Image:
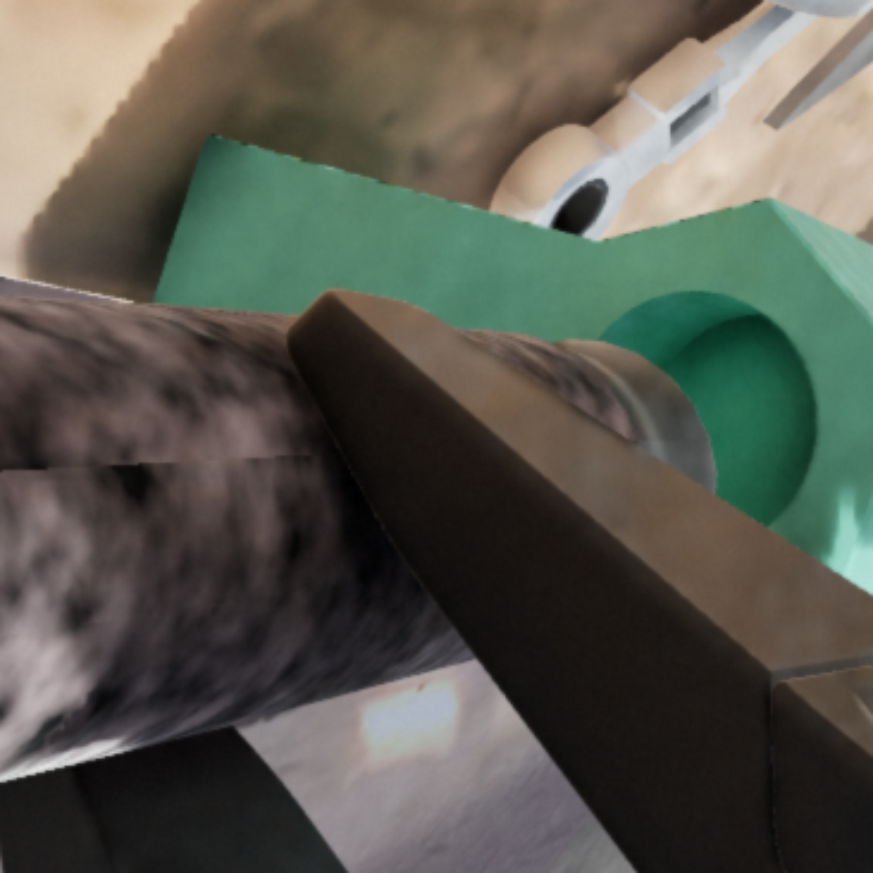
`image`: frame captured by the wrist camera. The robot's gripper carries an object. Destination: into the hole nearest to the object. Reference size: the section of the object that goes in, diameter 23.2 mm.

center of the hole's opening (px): [688, 422]
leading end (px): [588, 480]
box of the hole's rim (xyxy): [568, 291, 816, 554]
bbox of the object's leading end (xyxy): [462, 340, 722, 620]
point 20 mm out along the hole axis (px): [594, 405]
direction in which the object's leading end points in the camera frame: [0.46, 0.00, 0.89]
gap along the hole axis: 21.1 mm
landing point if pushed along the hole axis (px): [688, 490]
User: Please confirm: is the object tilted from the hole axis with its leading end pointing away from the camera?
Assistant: yes
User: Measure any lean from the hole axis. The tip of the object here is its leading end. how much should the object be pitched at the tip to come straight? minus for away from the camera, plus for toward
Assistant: +2°
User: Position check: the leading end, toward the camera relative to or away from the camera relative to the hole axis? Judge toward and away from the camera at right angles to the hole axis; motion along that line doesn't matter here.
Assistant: toward
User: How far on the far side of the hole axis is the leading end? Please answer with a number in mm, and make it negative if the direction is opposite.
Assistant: -0.9
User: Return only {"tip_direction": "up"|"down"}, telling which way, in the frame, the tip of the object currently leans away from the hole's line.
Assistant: {"tip_direction": "up"}
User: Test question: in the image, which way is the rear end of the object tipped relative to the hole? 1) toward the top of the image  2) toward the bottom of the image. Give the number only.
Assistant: 2
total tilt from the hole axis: 4 degrees
